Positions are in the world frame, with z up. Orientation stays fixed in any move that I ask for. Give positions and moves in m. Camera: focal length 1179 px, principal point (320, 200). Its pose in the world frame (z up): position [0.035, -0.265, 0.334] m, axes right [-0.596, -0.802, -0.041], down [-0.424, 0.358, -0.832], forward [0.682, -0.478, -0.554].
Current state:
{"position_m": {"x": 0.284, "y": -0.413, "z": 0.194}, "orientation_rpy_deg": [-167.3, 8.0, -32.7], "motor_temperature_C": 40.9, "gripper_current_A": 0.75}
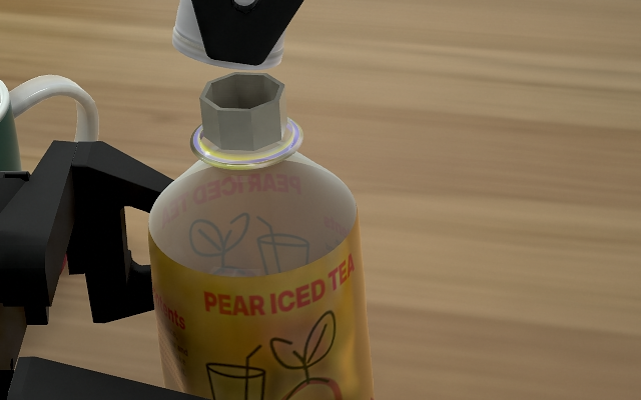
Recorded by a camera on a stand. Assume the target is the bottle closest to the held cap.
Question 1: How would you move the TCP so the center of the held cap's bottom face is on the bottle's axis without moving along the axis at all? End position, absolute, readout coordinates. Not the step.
{"x": 0.283, "y": -0.416, "z": 0.194}
